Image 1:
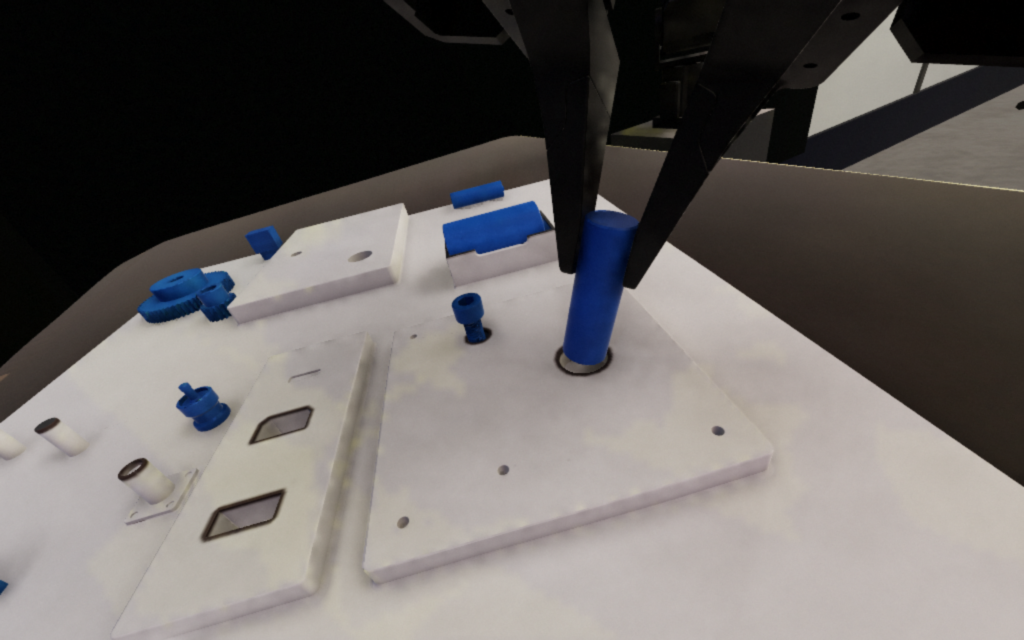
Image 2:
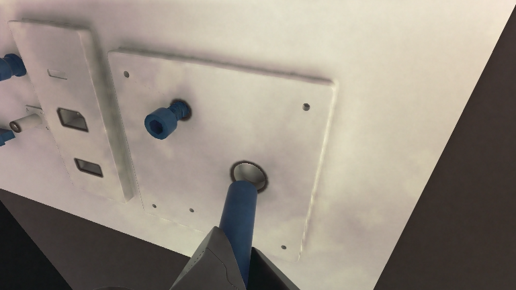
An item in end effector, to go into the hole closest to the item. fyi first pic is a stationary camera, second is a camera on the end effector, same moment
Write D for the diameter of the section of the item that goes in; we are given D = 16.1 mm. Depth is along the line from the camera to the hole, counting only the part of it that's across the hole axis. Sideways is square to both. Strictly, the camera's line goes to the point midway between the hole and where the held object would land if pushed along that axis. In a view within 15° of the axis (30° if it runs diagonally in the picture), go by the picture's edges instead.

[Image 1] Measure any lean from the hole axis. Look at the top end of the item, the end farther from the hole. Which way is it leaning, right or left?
Right
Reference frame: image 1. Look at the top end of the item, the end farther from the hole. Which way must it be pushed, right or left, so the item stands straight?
Left
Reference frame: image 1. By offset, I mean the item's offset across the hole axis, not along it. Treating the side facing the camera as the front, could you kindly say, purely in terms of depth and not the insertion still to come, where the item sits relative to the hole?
In front of it
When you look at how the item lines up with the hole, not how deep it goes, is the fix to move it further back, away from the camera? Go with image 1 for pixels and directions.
Yes
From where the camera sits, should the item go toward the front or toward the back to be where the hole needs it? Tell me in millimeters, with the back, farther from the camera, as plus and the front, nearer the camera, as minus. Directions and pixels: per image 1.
+4.6 mm
